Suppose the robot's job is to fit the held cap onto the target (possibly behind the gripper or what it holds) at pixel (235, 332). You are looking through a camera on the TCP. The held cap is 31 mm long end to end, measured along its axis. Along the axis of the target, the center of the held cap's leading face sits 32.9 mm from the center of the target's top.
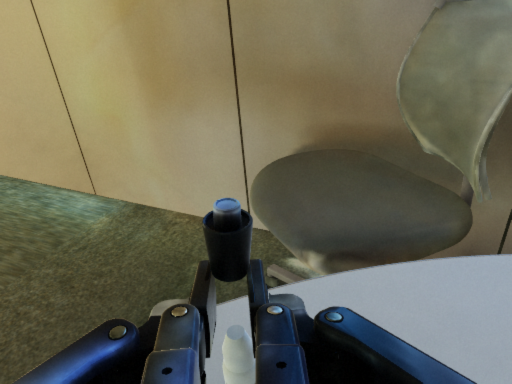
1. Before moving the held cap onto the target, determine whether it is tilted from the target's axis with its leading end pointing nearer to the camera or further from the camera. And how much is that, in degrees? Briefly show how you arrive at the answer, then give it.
If it were straight, the held cap would be seen about 49° from end-on
It's seen about 51° from end-on
Its upper end leans 51 - 49 = 2° further from the camera, so its leading end points nearer to the camera
=> Nearer, 2°

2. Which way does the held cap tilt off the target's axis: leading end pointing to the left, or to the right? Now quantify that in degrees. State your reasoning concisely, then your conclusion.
Leading end at [230, 269]
30 mm back along its center line: [226, 204]
If it were straight, that would be at [220, 207]
The difference has a component of 6.2 px to the right
At about 2.75 px/mm, that's 6.2 / 2.75 = 2.3 mm
Its upper end leans asin(2.3 / 30) = 4° that way, so its leading end points to the left
=> Left, 4°

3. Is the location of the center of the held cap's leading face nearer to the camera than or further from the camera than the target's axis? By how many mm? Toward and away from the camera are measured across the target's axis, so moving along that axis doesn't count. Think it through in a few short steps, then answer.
Leading end at [230, 269], target at [235, 332]
Gap along the axis ≈ 32.9 mm
Pushed straight on, it lands at [238, 325]
Its miss has a component of 6.0 px further from the camera
Scale that way ≈ 1.82 px/mm
Offset = 6.0 / 1.82 = 3.3 mm
=> Further, 3.3 mm
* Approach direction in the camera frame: [0.08, 0.86, 0.51]
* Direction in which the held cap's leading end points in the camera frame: [0.01, 0.88, 0.47]
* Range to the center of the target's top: 17.9 cm
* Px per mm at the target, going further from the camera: 1.8
